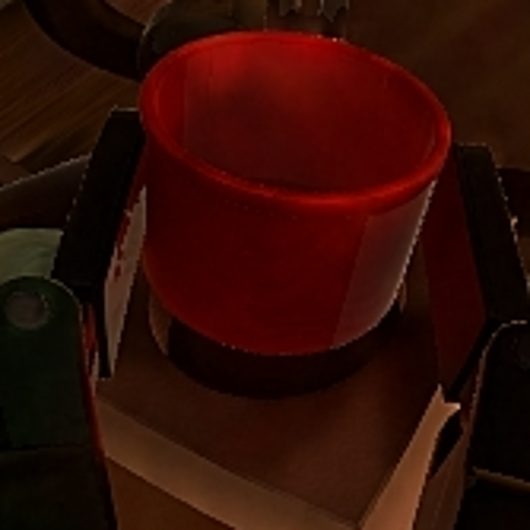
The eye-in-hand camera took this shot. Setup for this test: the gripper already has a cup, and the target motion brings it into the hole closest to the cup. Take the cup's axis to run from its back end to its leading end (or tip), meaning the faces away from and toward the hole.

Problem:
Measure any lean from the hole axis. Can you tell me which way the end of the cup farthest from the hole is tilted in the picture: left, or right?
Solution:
Right

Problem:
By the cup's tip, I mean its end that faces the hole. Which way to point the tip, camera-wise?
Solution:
Away from the camera.

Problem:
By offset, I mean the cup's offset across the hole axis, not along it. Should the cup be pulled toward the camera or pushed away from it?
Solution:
pulled
